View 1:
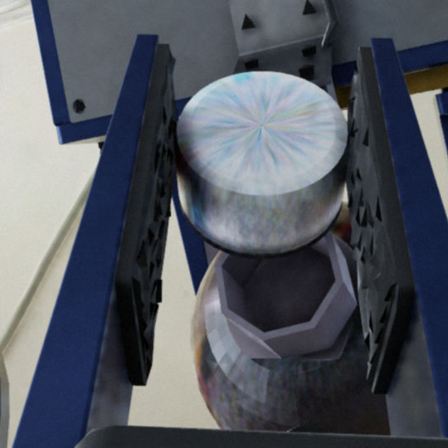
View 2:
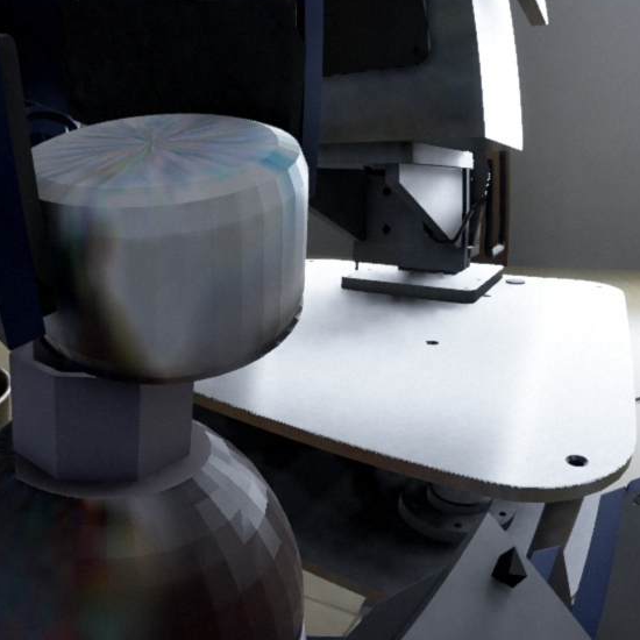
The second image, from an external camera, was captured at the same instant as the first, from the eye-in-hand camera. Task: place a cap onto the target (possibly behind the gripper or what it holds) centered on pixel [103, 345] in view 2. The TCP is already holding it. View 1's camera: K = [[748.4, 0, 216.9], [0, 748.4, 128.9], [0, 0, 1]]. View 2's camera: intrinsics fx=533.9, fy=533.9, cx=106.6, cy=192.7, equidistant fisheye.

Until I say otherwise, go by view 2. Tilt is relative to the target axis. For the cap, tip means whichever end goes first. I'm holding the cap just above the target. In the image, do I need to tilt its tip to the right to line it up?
No
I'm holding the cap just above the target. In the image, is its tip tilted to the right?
Yes
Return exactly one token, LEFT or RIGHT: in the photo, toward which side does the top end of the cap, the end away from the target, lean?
LEFT
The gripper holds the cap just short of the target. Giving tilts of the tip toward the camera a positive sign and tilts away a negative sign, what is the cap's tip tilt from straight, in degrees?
-20°
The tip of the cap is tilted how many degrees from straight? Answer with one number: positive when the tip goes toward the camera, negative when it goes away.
-20°
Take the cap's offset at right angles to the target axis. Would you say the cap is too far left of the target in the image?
No
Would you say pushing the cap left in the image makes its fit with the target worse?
No
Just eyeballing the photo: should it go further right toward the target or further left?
It should go further left.
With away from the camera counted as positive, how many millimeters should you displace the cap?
11 mm
